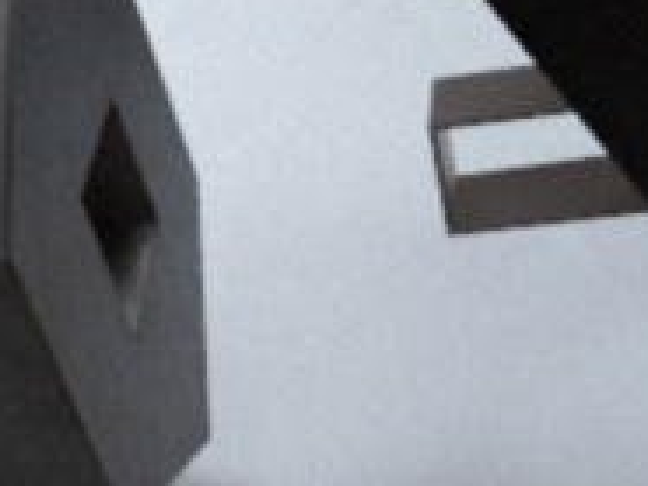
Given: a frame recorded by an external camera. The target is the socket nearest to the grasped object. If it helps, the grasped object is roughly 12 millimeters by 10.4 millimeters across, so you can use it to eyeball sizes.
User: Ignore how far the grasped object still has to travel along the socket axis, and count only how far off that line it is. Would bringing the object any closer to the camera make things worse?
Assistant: No
